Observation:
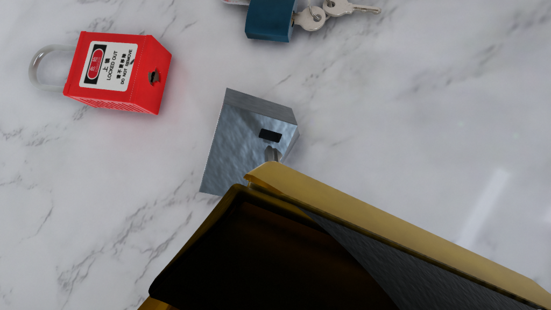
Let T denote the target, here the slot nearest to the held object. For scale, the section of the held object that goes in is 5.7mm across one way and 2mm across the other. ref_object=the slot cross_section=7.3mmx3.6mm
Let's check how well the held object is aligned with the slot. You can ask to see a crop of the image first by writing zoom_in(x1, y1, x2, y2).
zoom_in(220, 90, 320, 190)
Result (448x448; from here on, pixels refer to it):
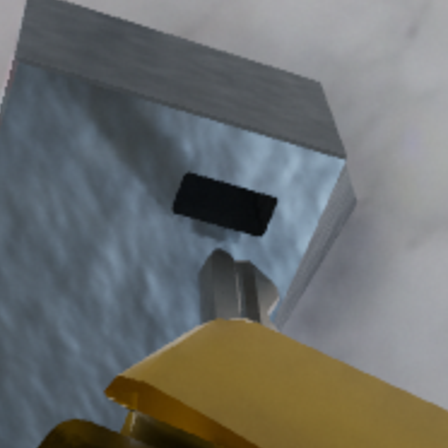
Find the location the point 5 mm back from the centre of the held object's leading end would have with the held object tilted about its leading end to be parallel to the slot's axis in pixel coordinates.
(237, 298)
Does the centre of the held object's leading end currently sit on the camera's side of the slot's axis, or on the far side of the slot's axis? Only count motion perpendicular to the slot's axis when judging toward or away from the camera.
far side
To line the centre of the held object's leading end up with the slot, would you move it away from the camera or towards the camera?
towards
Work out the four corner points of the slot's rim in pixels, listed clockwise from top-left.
(185, 170), (279, 197), (262, 238), (169, 212)
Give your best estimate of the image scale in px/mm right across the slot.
13.7
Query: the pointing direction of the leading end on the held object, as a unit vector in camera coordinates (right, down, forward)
[-0.08, -0.55, 0.83]
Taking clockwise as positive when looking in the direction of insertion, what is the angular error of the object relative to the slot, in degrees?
7°
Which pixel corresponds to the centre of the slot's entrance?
(224, 205)
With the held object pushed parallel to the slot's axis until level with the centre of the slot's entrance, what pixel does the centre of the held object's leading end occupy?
(229, 247)
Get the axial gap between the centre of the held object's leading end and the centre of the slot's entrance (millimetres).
2 mm
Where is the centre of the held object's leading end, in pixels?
(231, 261)
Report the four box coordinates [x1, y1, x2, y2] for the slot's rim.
[169, 170, 279, 238]
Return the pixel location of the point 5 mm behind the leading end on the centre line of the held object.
(236, 298)
